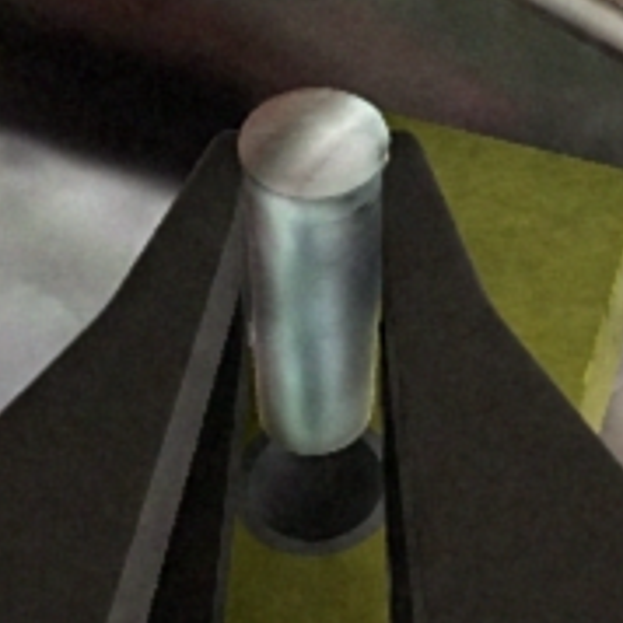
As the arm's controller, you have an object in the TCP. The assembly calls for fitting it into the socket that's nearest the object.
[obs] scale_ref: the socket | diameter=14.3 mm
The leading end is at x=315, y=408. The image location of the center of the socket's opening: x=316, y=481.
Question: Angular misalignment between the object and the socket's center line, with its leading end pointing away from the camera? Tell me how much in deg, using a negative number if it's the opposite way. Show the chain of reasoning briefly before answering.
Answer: If it were straight, the object would be seen about 39° from end-on
It's seen about 35° from end-on
Its back end leans 39 - 35 = 4° nearer to the camera, so its leading end points further from the camera
=> 4
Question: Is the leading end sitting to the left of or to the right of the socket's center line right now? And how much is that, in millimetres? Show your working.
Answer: Leading end at x=315, y=408, socket at x=316, y=481
Gap along the axis ≈ 7.8 mm
Pushed straight in, it lands at x=315, y=455
Its miss has a component of 1.2 px to the left
Scale that way ≈ 9.44 px/mm
Offset = 1.2 / 9.44 = 0.1 mm
=> Left, 0.1 mm
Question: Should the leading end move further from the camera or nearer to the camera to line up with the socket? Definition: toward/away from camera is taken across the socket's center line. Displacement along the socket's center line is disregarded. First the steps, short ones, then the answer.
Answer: Leading end at x=315, y=408, socket at x=316, y=481
Gap along the axis ≈ 7.8 mm
Pushed straight in, it lands at x=315, y=455
Its miss has a component of 26.1 px further from the camera
Scale that way ≈ 7.91 px/mm
Offset = 26.1 / 7.91 = 3.3 mm
=> Nearer
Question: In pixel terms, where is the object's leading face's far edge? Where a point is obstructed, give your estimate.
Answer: x=315, y=360
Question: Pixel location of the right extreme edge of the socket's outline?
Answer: x=384, y=478
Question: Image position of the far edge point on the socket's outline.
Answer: x=316, y=426
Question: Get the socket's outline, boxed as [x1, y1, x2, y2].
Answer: [248, 426, 384, 541]
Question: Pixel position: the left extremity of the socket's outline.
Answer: x=247, y=484
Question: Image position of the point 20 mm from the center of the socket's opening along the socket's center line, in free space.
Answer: x=317, y=354
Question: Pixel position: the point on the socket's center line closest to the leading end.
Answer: x=316, y=434
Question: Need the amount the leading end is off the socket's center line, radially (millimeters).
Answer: 3.3 mm
